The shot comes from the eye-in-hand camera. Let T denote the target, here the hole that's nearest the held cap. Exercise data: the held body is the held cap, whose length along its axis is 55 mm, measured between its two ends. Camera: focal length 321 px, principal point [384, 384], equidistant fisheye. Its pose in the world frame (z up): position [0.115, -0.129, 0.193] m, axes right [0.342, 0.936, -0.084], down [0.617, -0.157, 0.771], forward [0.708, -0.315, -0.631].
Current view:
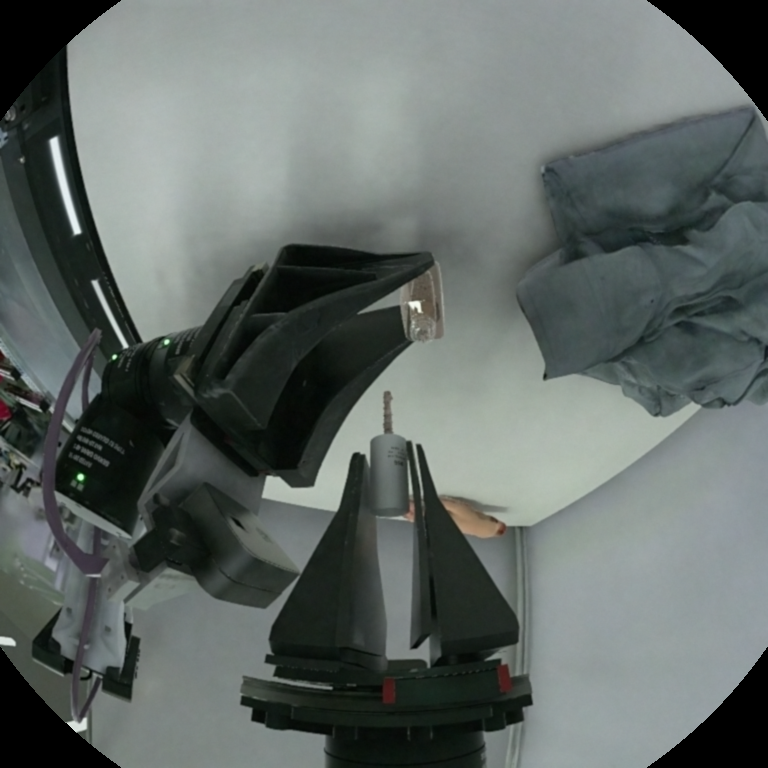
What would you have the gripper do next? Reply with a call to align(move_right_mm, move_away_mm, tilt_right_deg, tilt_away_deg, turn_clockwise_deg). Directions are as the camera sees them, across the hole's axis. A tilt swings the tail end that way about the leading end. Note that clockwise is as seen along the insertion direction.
align(14.5, -15.1, -5, -1, 0)

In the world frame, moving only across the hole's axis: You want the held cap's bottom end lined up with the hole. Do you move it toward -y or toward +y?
+y

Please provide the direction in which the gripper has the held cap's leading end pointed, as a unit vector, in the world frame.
[-0.05, -0.08, -1.00]

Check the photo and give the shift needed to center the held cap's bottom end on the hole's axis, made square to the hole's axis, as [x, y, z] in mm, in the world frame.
[-9.4, 18.6, 0.0]

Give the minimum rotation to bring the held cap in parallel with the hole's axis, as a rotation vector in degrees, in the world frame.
[5, -3, 0]
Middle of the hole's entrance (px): [422, 336]
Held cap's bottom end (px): [387, 391]
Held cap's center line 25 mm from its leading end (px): [388, 441]
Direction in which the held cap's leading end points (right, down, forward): [-0.01, -0.79, 0.62]

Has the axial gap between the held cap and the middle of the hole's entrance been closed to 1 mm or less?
No
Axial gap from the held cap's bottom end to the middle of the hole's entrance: 21 mm
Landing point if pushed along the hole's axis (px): [390, 357]
